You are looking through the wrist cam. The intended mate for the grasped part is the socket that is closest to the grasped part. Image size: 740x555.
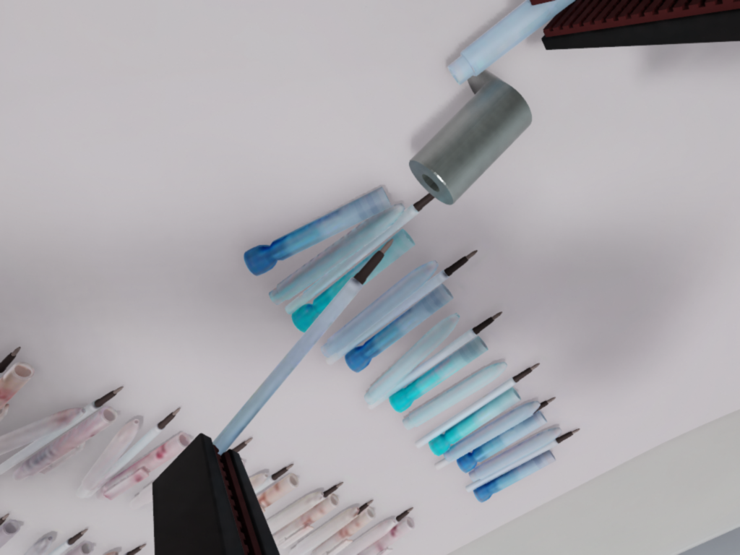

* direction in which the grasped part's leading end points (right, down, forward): [0.63, -0.76, 0.16]
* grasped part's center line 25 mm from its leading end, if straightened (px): (346, 286)
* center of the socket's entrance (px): (430, 183)

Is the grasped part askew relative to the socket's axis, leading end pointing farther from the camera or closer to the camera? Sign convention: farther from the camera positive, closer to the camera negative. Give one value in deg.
+6
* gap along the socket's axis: 25.1 mm
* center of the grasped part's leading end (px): (393, 238)
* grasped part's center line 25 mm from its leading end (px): (350, 289)
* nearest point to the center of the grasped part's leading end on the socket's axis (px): (384, 230)
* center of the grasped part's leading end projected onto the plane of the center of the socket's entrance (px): (439, 191)

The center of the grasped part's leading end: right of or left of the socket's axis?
right

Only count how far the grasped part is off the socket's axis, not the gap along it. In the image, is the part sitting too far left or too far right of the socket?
Right
